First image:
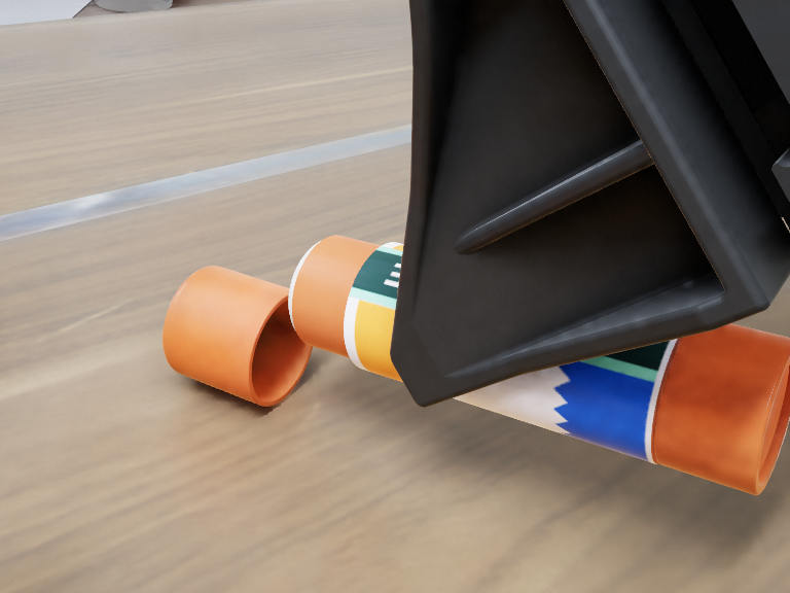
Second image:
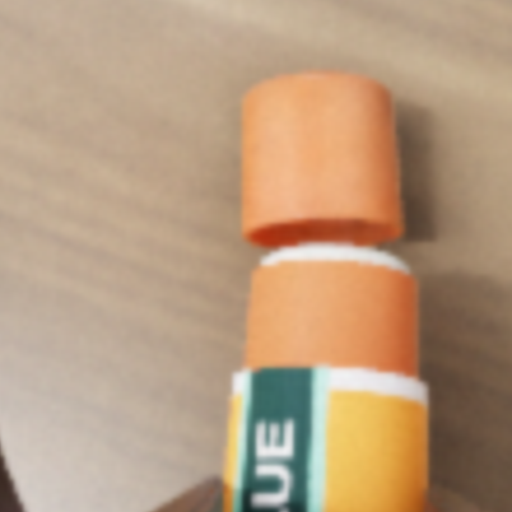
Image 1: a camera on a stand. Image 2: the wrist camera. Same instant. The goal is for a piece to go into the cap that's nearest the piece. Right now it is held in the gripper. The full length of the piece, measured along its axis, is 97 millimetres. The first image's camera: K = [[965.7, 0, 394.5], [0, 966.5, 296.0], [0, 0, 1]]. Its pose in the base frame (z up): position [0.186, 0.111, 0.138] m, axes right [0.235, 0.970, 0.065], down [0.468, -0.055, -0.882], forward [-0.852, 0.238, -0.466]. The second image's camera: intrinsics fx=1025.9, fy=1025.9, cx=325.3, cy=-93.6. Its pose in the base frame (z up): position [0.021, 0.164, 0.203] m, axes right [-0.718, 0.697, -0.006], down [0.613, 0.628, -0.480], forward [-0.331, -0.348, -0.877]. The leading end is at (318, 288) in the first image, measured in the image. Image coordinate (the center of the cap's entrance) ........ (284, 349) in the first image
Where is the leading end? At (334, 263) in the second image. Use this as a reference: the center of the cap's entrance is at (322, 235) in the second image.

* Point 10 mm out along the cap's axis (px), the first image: (321, 362)
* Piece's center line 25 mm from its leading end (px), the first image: (415, 315)
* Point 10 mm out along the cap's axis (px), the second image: (324, 297)
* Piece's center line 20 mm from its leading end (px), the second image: (328, 409)
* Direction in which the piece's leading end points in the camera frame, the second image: [0.05, -0.83, 0.55]
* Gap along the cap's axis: 7.6 mm
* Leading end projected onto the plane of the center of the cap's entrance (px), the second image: (333, 212)
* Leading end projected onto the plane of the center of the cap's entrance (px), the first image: (289, 279)

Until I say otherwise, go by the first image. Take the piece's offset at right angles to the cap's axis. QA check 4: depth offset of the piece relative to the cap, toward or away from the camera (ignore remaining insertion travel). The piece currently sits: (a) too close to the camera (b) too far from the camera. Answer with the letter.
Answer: a

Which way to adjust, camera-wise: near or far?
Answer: Far.

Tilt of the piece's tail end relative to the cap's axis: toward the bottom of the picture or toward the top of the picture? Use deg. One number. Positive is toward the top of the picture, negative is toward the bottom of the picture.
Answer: +1

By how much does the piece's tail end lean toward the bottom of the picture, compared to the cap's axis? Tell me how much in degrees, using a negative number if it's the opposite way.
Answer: -1

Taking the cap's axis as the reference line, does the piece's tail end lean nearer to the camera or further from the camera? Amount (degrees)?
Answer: Nearer, 7°

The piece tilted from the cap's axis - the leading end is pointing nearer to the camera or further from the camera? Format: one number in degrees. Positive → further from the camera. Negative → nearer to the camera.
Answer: +7

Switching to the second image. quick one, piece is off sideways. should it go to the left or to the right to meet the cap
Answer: to the left

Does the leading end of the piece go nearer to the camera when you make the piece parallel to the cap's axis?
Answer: Yes

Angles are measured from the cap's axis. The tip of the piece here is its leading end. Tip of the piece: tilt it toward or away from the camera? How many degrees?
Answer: Toward, 5°
